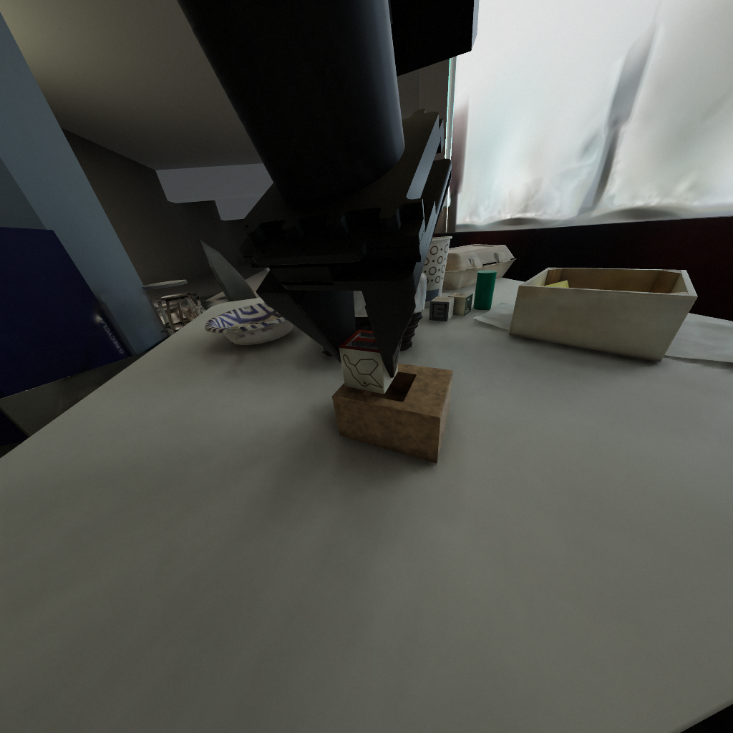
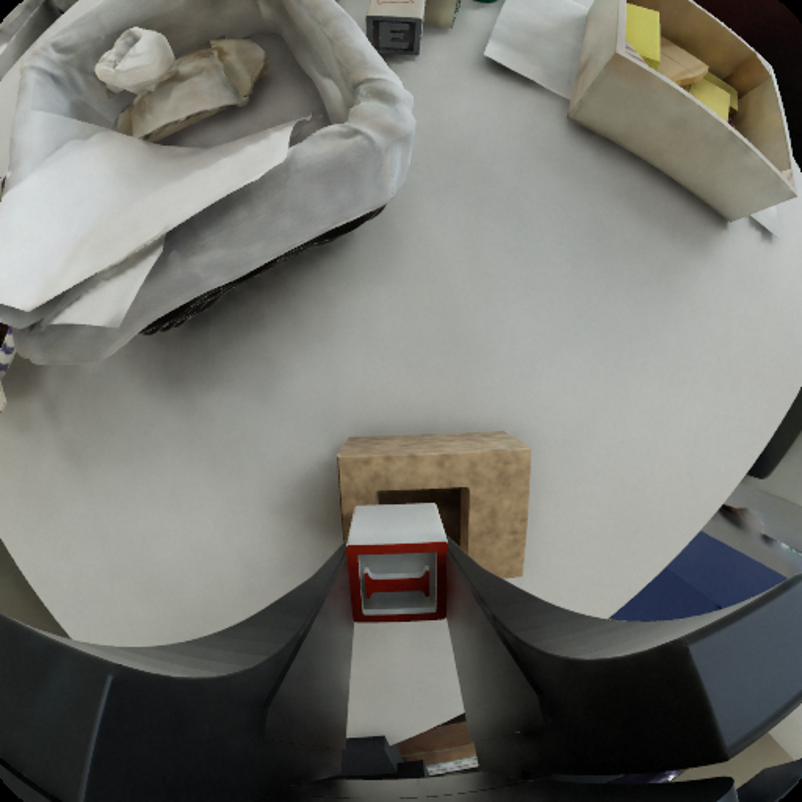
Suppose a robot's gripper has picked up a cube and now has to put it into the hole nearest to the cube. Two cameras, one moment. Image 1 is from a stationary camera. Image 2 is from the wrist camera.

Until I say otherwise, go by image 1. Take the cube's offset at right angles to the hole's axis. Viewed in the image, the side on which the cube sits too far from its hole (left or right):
Left
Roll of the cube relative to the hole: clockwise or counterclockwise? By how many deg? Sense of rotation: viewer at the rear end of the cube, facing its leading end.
0 degrees
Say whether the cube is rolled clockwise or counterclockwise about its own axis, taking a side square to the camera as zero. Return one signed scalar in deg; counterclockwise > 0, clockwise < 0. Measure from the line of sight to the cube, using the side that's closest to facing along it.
-26
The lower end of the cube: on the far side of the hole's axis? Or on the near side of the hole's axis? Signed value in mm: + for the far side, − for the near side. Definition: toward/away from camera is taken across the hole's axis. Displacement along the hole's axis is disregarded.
3
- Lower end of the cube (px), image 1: (372,378)
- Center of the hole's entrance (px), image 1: (386,383)
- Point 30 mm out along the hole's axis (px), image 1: (384,344)
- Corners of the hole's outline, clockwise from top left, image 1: (373,368), (416,374), (403,402), (353,392)
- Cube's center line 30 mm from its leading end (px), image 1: (368,340)
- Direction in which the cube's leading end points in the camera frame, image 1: [0.09, 0.86, 0.51]
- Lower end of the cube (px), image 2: (396,540)
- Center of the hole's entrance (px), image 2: (423,532)
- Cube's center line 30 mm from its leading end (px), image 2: (398,584)
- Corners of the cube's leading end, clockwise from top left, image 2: (354,505), (436,502), (436,571), (359,574)
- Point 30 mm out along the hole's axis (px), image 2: (430,571)
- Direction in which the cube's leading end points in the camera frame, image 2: [-0.03, -0.11, 0.99]
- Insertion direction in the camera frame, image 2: [-0.02, -0.09, 1.00]
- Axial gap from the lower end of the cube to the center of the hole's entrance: 3 mm
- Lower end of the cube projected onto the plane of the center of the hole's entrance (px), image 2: (396,536)
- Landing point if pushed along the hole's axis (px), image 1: (372,382)
